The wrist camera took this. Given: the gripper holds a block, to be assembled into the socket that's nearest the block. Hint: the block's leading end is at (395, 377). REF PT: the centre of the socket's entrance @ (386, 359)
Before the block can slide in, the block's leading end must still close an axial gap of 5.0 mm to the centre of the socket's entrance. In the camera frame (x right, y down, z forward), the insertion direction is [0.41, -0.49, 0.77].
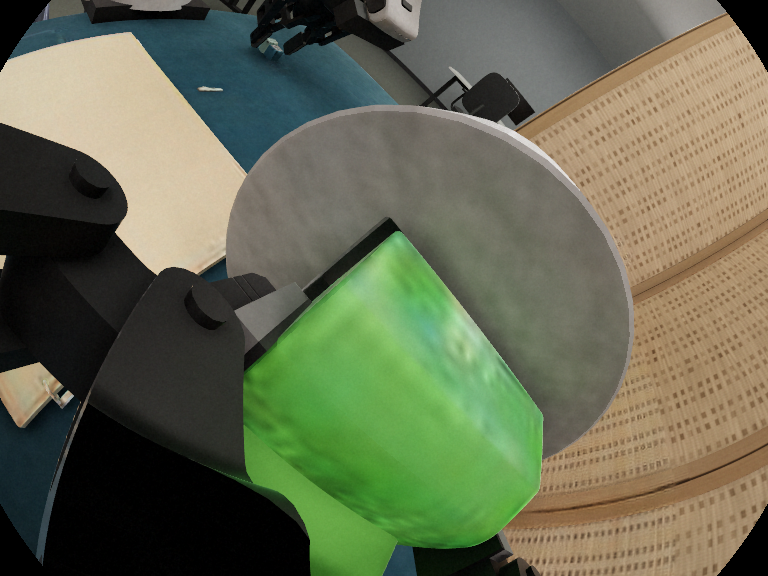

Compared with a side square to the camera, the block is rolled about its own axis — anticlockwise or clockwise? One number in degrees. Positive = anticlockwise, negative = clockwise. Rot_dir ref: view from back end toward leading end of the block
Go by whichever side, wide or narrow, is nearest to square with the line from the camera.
-30
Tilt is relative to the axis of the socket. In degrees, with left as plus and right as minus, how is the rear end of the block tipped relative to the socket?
-2°
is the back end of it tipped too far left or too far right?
right
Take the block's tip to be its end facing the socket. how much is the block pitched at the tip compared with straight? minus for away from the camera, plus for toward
-3°
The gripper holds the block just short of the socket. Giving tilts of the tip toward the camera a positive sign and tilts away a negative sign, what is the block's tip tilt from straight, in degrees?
-3°
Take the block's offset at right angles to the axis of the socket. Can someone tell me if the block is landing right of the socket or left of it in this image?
It's landing right of it.
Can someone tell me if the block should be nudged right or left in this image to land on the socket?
It should be nudged left.
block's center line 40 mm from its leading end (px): (328, 502)
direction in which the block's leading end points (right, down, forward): [0.37, -0.46, 0.81]
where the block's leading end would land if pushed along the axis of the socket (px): (402, 366)
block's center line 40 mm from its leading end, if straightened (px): (320, 500)
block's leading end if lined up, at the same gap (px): (379, 370)
